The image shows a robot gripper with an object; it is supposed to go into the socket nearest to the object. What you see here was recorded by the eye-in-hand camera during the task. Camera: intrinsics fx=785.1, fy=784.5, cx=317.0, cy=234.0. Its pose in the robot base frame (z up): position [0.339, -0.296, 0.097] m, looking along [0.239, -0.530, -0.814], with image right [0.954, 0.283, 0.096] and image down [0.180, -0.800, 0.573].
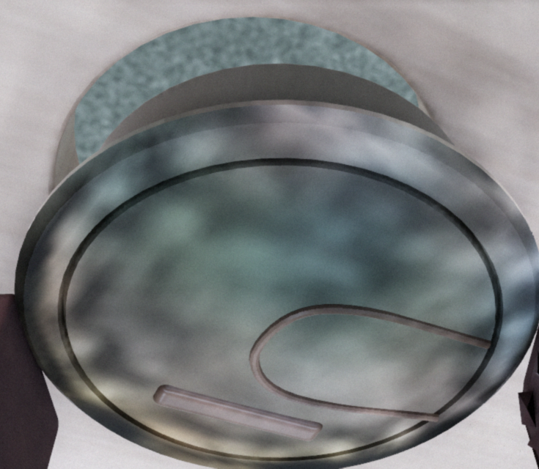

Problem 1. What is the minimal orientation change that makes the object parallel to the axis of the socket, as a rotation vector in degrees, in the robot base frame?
[-7, 2, 0]
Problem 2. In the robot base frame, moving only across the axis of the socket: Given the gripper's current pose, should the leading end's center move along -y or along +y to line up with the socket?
-y
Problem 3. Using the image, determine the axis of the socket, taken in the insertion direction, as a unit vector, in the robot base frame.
[0.00, 0.00, -1.00]
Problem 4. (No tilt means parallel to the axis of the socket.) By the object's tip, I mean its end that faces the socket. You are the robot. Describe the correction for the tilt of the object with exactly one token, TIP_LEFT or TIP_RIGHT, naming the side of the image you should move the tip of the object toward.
TIP_LEFT
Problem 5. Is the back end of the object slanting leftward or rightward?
It slants leftward.
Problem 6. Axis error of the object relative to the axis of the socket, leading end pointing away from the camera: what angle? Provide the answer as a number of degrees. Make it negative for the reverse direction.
-6
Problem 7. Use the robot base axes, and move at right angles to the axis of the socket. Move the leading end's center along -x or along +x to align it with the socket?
-x
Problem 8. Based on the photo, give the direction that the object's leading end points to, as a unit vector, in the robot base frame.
[0.03, 0.12, -0.99]
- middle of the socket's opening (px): x=254, y=209
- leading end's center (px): x=280, y=236
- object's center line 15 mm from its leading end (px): x=280, y=341
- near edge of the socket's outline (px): x=237, y=17
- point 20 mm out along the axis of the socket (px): x=261, y=326
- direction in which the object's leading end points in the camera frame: [-0.03, -0.66, 0.75]
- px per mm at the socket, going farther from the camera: 7.3
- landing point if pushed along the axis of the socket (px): x=277, y=207
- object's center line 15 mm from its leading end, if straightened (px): x=290, y=329
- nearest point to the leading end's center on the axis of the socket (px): x=256, y=238
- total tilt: 7°
